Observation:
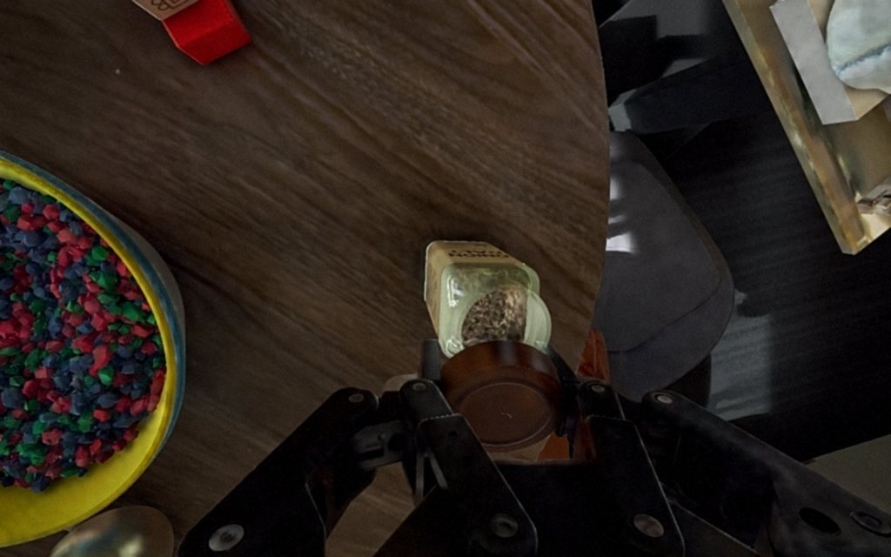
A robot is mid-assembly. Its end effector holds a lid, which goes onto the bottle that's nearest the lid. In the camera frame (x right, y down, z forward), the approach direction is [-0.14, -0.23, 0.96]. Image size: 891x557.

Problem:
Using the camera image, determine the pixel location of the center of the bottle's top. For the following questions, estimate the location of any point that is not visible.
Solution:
(504, 331)
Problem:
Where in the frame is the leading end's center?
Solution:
(496, 387)
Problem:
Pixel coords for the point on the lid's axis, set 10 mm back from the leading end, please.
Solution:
(500, 409)
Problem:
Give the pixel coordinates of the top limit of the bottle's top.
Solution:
(506, 283)
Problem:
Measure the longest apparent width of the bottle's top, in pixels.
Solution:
99
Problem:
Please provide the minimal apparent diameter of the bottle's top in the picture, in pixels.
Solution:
88
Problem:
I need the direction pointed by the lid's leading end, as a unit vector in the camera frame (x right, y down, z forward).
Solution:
[-0.04, -0.53, 0.85]
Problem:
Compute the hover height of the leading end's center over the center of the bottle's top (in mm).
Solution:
13.7
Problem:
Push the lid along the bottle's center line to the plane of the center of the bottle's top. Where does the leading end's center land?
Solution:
(487, 369)
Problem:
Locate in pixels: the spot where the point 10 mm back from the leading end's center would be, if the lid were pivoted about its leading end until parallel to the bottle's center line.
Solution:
(504, 401)
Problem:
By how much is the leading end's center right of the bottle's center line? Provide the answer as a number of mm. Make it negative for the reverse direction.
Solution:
-6.6
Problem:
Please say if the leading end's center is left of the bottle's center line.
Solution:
yes
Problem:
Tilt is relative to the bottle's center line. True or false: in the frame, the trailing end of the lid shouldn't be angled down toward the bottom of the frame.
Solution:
True
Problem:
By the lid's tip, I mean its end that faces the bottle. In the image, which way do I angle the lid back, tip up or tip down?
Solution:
Tip down
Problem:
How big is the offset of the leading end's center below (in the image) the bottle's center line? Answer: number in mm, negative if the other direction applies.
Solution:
15.8
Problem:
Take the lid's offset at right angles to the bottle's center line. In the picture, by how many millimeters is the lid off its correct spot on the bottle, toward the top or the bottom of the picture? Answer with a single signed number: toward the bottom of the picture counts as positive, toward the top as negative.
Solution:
+15.8 mm
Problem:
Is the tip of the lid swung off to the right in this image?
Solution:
Yes.
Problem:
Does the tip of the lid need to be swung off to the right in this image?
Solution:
No.
